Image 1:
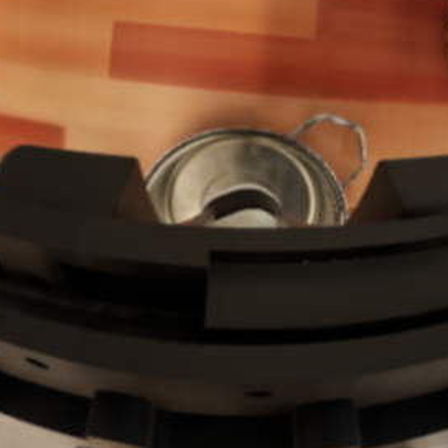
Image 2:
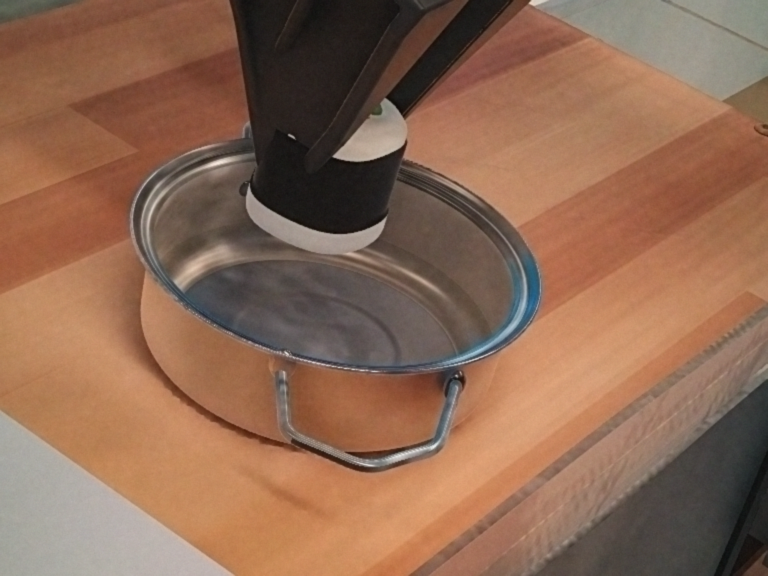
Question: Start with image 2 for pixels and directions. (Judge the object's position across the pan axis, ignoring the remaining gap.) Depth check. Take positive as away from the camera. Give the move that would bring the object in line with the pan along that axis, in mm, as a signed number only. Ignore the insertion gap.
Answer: -4.8

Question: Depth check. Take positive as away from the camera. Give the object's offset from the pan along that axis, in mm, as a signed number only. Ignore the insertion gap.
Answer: +4.8

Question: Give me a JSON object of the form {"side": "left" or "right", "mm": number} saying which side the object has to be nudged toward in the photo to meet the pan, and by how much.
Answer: {"side": "right", "mm": 7.4}

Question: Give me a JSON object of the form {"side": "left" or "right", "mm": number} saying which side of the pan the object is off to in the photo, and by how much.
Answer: {"side": "left", "mm": 7.4}

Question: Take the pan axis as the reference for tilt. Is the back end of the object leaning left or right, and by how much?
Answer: Right, 3.0°

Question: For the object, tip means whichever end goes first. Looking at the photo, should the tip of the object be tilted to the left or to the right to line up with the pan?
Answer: To the right.
